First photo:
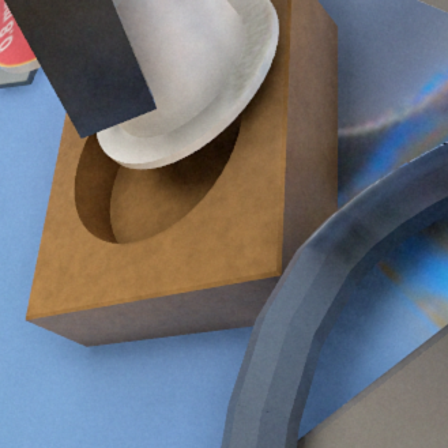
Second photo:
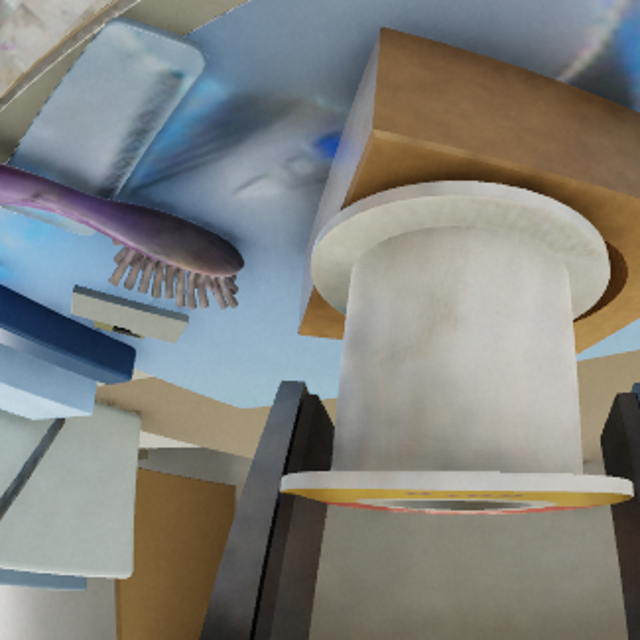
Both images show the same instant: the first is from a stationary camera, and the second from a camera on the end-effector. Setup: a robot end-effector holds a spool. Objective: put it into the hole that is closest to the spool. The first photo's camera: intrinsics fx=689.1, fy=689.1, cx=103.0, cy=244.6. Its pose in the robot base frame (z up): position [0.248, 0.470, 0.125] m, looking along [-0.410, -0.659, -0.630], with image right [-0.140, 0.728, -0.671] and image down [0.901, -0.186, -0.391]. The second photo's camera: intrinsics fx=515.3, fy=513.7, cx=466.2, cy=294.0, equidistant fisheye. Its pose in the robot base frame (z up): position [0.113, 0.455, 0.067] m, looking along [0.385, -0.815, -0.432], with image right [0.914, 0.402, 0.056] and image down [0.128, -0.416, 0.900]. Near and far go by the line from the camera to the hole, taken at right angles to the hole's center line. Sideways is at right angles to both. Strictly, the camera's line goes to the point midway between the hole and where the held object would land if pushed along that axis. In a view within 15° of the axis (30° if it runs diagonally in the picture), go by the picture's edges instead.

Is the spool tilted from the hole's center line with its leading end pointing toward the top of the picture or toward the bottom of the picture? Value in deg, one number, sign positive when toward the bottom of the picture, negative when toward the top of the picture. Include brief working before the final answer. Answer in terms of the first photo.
Leading end at (182, 77)
20 mm back along its center line: (127, 21)
If it were straight, that would be at (126, 26)
The difference has a component of 4.6 px toward the top of the picture
At about 4.81 px/mm, that's 4.6 / 4.81 = 1.0 mm
Its rear end leans asin(1.0 / 20) = 3° that way, so its leading end points toward the bottom of the picture
Answer: 3

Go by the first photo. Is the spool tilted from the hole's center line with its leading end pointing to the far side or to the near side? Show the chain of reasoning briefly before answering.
Leading end at (182, 77)
20 mm back along its center line: (127, 21)
If it were straight, that would be at (126, 26)
The difference has a component of 2.4 px to the far side
At about 2.38 px/mm, that's 2.4 / 2.38 = 1.0 mm
Its rear end leans asin(1.0 / 20) = 3° that way, so its leading end points to the near side
Answer: near side
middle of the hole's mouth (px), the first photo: (150, 145)
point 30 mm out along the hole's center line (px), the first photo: (61, 77)
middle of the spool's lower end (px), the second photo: (460, 275)
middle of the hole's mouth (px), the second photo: (502, 293)
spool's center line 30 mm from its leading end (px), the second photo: (457, 453)
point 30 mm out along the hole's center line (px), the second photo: (515, 444)
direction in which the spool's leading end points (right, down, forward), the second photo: [0.01, -0.89, 0.46]
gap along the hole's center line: 3.3 mm
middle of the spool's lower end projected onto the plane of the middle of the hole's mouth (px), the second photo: (459, 258)
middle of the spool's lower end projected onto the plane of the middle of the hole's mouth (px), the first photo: (190, 84)

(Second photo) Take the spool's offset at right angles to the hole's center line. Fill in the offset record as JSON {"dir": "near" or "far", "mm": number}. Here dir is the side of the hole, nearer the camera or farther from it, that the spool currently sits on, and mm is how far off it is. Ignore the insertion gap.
{"dir": "near", "mm": 15.4}
